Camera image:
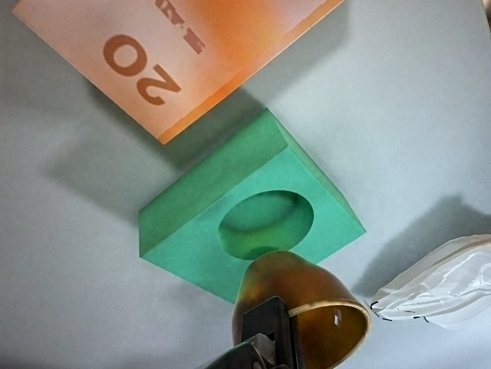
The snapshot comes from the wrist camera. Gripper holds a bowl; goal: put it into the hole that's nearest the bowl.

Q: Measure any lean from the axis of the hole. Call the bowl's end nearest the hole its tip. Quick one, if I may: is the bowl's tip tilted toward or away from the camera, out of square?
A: Away

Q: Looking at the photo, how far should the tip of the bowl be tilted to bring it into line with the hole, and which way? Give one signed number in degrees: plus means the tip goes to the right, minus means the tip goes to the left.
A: 5°

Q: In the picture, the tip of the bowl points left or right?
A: left

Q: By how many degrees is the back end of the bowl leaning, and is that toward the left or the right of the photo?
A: 5°, toward the right.

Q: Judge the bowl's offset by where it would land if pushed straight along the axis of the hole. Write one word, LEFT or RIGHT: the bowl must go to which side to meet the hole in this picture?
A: RIGHT
